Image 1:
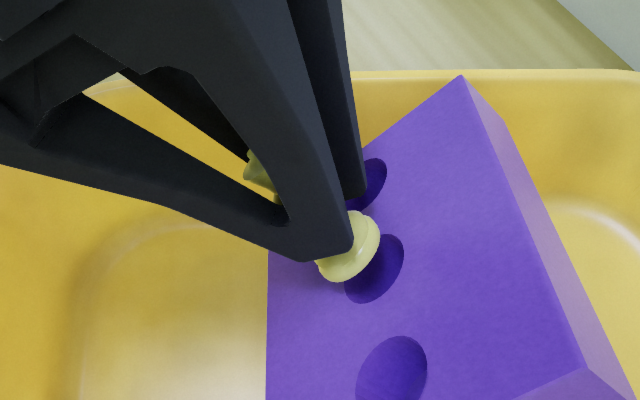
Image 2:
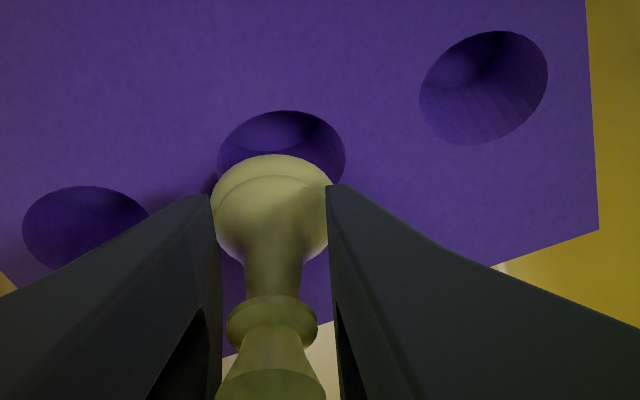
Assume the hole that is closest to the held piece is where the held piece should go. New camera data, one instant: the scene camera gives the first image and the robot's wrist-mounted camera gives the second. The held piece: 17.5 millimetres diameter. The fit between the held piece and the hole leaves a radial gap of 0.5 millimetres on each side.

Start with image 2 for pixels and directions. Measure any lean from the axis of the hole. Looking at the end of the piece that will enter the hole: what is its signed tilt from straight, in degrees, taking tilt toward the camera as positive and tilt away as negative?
-2°
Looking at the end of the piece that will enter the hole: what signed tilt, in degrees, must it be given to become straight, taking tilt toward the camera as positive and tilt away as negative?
2°
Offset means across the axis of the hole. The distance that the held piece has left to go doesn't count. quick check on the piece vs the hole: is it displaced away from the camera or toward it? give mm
away from the camera, 1.6 mm
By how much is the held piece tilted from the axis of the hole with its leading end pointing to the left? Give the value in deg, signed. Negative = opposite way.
-6
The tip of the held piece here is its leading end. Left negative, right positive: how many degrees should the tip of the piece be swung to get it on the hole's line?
-6°
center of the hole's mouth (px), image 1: x=373, y=268
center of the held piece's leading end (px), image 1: x=351, y=251
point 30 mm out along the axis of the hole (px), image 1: x=282, y=202
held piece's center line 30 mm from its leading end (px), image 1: x=263, y=171
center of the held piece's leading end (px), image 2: x=274, y=203
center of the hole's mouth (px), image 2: x=281, y=164
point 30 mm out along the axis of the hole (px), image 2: x=315, y=331
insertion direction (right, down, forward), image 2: [-0.16, -0.65, 0.74]
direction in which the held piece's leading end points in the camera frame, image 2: [-0.06, -0.64, 0.76]
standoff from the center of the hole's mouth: 5.9 mm
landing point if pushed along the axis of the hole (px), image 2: x=270, y=176
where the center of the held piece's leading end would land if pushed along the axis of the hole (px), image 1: x=368, y=263
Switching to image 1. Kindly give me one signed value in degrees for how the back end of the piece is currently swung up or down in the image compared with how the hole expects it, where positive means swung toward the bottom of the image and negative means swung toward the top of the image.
-5°
